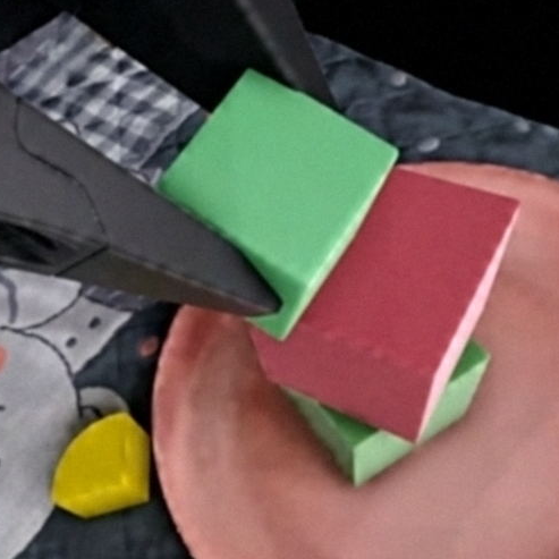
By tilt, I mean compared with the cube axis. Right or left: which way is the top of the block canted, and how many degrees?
Right, 14 degrees

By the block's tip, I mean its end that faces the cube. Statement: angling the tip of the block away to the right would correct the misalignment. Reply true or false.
true

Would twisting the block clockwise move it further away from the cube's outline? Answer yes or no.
Yes

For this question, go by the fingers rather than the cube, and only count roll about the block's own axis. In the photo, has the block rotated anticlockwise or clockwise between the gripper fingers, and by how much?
It has rotated 10° clockwise between the fingers.

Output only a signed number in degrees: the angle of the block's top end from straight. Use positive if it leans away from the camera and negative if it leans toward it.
-11

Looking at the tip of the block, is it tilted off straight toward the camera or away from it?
Away

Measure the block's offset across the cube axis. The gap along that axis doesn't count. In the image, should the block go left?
No

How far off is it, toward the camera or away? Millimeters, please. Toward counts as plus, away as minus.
+11.7 mm

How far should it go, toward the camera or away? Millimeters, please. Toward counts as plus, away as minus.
-11.7 mm
